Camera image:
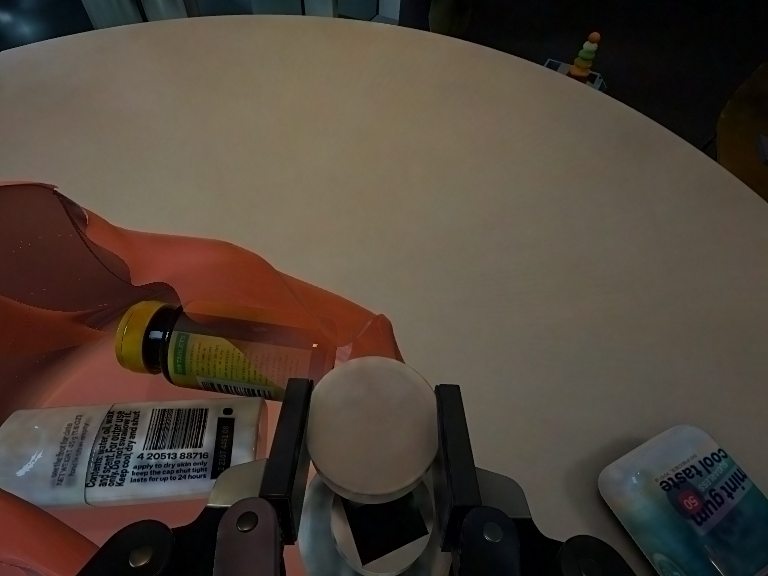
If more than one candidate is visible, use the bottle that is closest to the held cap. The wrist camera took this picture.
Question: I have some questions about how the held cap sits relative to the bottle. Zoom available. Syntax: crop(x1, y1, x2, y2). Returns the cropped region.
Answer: crop(210, 176, 610, 576)
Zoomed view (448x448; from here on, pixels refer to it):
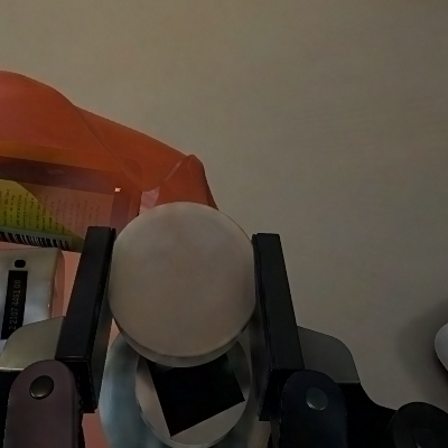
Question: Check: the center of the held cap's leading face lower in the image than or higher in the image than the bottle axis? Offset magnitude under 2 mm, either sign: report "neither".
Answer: Higher
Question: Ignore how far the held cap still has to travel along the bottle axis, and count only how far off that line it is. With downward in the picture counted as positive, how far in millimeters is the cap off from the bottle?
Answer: -20 mm
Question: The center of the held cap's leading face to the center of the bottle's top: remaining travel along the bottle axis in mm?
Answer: Hard to tell from nearly end-on: roughly 2 to 18 mm. A look from the side would settle it.
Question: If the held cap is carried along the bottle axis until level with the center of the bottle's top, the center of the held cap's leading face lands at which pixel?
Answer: (181, 299)
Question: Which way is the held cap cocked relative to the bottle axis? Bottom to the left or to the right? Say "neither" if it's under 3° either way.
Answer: neither
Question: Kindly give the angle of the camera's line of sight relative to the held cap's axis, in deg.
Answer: 17°
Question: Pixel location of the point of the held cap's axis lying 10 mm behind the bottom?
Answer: (183, 275)
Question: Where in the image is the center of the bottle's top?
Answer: (193, 375)
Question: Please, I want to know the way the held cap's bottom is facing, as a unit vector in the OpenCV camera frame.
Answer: [-0.04, 0.59, 0.81]
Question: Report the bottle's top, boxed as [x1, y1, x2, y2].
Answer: [136, 315, 250, 444]
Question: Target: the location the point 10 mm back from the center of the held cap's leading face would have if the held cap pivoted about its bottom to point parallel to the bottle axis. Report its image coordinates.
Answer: (183, 275)
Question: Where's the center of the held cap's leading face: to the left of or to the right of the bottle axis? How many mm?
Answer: Left, 4 mm
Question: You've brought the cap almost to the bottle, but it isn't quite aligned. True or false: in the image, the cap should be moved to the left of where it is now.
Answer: False
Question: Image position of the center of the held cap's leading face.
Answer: (182, 287)
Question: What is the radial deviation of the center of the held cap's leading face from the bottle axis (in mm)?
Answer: 20 mm
